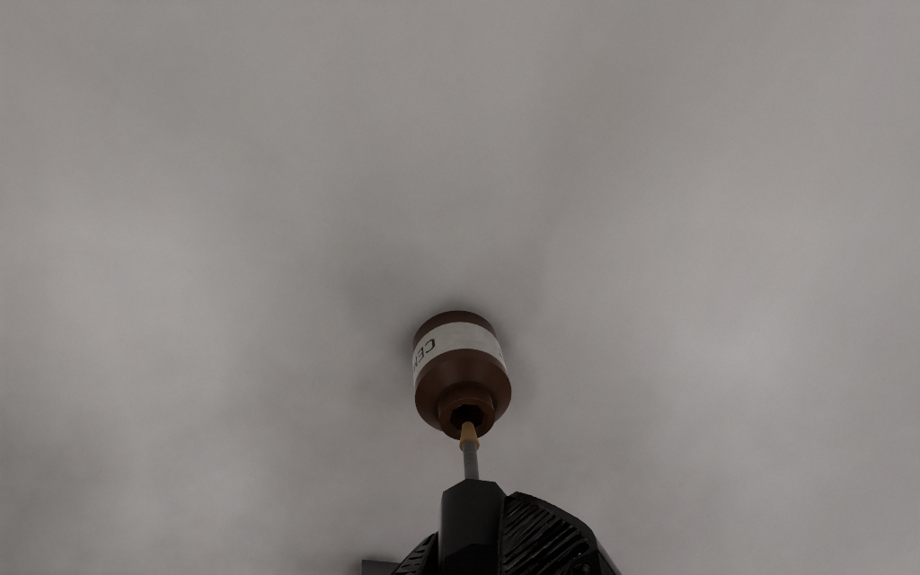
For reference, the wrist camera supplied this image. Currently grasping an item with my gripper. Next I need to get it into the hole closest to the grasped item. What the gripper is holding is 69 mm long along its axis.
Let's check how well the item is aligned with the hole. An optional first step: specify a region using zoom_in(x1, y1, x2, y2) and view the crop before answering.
zoom_in(410, 390, 530, 510)
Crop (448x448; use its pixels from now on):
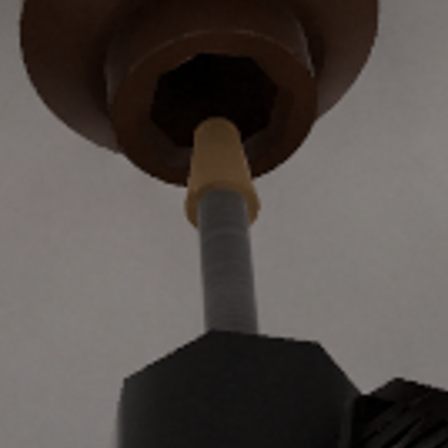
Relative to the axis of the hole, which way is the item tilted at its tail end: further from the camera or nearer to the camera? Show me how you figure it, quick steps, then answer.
If it were straight, the item would be seen about 42° from end-on
It's seen about 37° from end-on
Its tail end leans 42 - 37 = 5° nearer to the camera, so its leading end points further from the camera
Answer: Nearer
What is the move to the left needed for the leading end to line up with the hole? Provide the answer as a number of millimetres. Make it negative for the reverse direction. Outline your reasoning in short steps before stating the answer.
Leading end at (215, 126), hole at (215, 112)
Gap along the axis ≈ 2.6 mm
Pushed straight in, it lands at (212, 109)
Its miss has a component of 1.8 px to the left
Scale that way ≈ 9.52 px/mm
Offset = 1.8 / 9.52 = 0.2 mm
Answer: -0.2
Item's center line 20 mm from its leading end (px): (225, 253)
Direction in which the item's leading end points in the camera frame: [-0.04, -0.40, 0.91]
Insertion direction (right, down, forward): [-0.10, -0.49, 0.87]
